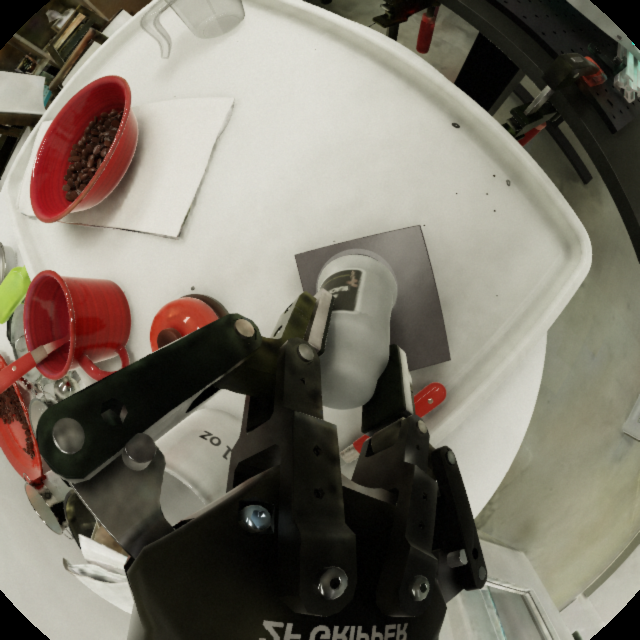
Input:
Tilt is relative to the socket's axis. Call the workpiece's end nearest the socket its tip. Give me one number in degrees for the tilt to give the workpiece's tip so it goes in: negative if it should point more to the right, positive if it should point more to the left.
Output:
+7.8°
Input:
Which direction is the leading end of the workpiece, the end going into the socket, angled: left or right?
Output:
right
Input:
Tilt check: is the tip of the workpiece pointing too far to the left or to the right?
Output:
right
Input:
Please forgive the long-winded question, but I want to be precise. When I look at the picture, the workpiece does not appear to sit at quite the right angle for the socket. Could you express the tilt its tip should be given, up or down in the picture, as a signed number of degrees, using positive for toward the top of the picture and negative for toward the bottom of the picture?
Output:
-34.5°
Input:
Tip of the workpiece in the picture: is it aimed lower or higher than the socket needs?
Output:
higher
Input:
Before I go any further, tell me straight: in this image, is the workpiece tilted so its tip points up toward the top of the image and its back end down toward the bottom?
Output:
Yes
